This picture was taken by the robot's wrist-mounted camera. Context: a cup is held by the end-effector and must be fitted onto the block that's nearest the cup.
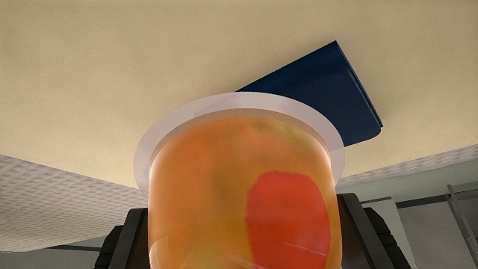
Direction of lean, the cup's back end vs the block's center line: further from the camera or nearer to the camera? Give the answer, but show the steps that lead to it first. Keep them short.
If it were straight, the cup would be seen about 71° from end-on
It's seen about 53° from end-on
Its back end leans 71 - 53 = 18° nearer to the camera, so its leading end points further from the camera
So: nearer
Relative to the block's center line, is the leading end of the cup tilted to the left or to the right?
left
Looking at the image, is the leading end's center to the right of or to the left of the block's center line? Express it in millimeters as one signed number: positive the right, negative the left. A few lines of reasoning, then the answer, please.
Leading end at (239, 180), block at (303, 132)
Gap along the axis ≈ 20.1 mm
Pushed straight on, it lands at (236, 140)
Its miss has a component of 66.8 px to the left
Scale that way ≈ 2.16 px/mm
Offset = 66.8 / 2.16 = 30.9 mm
So: -30.9
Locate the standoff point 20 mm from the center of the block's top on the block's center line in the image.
(311, 173)
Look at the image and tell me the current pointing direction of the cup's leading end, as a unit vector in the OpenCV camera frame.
[-0.05, -0.68, 0.73]
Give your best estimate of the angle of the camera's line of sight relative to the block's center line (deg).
62 degrees
